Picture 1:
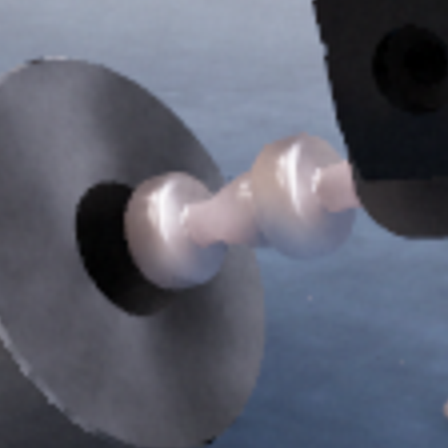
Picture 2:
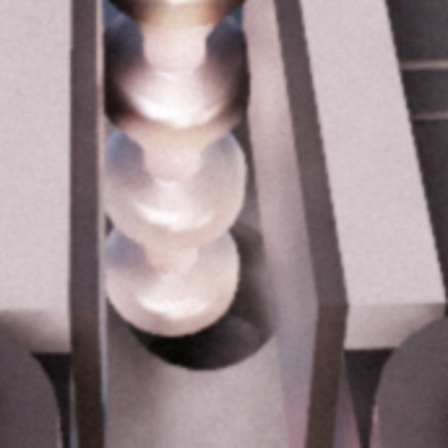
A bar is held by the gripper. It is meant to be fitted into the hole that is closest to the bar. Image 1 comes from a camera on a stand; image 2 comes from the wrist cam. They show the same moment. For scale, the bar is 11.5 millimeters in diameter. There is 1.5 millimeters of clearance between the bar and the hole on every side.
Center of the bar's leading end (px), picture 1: [160, 235]
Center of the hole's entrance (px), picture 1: [128, 248]
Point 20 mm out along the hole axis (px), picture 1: [280, 173]
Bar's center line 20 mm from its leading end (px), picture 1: [321, 192]
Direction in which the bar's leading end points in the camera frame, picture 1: [-0.75, 0.18, 0.64]
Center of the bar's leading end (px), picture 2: [170, 278]
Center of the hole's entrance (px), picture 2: [201, 288]
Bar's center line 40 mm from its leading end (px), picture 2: [174, 23]
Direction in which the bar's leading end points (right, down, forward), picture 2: [0.08, 0.59, 0.80]
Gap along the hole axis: 2 mm
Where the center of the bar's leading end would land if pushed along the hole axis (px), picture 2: [171, 286]
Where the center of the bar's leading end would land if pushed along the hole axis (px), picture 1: [144, 243]
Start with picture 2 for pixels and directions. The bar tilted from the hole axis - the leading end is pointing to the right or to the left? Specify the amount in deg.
Left, 4 deg
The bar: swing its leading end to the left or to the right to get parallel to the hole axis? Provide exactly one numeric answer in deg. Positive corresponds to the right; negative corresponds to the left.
4
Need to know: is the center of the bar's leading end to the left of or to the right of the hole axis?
Left
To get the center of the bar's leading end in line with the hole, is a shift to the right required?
Yes
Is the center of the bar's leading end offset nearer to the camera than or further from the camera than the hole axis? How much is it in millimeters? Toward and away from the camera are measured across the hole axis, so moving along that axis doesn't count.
0 mm
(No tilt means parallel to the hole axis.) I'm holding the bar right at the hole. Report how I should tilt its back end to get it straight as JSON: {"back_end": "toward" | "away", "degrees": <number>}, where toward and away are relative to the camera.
{"back_end": "toward", "degrees": 8}
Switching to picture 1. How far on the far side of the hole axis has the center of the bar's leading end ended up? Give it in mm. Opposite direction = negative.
3
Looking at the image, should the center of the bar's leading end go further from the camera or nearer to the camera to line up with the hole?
Nearer
